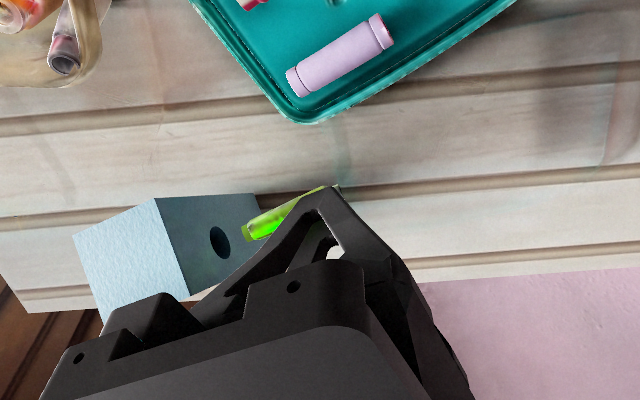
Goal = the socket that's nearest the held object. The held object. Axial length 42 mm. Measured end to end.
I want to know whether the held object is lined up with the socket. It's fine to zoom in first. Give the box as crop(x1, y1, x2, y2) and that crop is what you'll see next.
crop(160, 170, 310, 320)
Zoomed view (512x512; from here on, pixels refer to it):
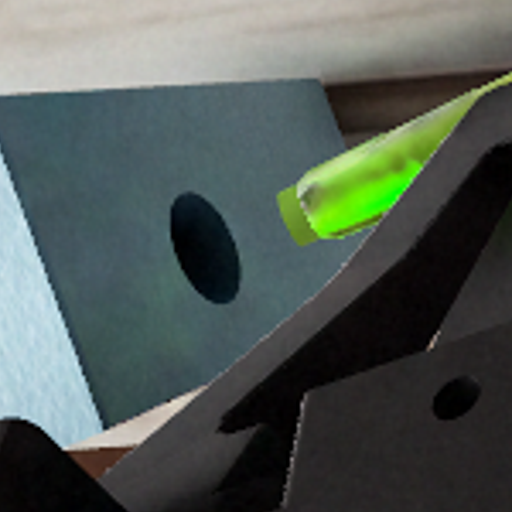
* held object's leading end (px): (290, 219)
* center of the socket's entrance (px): (206, 248)
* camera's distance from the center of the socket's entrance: 19.9 cm
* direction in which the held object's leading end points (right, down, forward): [-0.92, 0.39, 0.09]
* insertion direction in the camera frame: [-0.90, 0.37, 0.25]
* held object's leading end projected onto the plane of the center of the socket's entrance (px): (184, 262)
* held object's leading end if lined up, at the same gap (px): (308, 206)

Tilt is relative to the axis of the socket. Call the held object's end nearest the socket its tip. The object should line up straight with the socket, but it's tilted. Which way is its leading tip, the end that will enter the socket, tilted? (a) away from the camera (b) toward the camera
b

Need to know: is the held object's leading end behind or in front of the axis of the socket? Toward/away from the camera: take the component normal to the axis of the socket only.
in front
